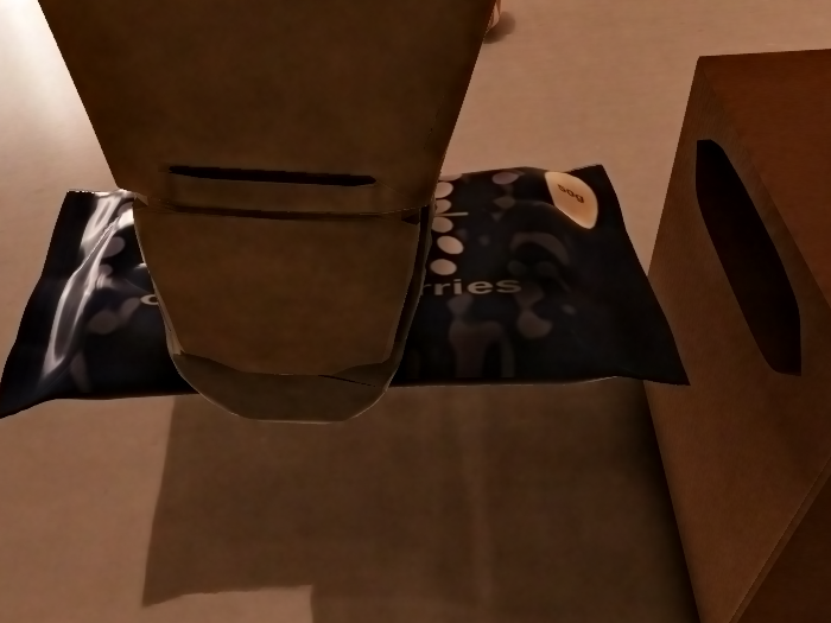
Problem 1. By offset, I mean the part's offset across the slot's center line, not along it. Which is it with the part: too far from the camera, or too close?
Too far from the camera, 6.8 mm.
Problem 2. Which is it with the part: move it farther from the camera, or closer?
Move it closer to the camera, 6.8 mm.
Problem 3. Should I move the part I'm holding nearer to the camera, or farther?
I should move it nearer.
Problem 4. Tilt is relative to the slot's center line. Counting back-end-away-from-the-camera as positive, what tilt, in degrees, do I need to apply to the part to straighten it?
5 degrees
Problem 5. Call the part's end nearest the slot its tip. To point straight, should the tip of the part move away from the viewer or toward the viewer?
toward
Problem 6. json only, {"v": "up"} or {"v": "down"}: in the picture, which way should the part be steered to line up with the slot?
{"v": "up"}
